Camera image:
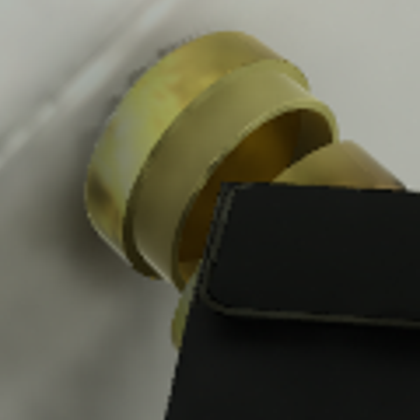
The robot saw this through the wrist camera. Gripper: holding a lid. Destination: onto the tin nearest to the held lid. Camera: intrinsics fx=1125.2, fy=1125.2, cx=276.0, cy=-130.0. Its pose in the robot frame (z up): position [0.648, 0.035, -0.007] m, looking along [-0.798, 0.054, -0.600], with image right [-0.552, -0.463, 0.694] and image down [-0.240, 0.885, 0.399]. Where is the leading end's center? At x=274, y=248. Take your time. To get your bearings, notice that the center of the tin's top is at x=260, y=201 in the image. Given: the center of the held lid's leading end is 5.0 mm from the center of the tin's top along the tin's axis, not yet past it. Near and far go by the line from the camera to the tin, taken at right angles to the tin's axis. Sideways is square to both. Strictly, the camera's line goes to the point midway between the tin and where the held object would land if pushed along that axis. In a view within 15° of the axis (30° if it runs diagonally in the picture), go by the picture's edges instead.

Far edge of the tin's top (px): x=299, y=235
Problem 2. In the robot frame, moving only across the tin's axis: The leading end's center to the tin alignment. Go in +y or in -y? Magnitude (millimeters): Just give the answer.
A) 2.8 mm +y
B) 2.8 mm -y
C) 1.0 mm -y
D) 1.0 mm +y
B
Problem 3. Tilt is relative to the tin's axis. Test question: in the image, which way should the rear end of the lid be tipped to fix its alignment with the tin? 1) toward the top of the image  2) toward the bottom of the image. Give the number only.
1
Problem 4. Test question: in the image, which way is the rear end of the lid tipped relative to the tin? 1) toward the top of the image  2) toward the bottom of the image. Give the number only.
2
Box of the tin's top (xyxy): [170, 100, 340, 300]
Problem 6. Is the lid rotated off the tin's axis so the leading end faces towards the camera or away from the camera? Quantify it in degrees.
Towards, 7°
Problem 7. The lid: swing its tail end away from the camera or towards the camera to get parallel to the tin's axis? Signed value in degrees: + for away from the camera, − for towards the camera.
-7
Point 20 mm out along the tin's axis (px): x=390, y=310
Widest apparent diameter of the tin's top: 237 px
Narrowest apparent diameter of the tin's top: 111 px
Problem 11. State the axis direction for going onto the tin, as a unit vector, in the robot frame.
[0.00, 0.00, -1.00]
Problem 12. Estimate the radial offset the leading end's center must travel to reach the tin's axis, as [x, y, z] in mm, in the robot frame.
[-1.0, -2.8, 0.0]
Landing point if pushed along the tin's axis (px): x=244, y=222
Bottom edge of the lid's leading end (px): x=181, y=354
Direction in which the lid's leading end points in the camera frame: [-0.69, -0.51, 0.52]
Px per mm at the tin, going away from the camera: 4.1
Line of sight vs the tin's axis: 62°
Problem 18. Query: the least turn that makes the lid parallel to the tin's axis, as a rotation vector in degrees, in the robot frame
[6, 5, 0]
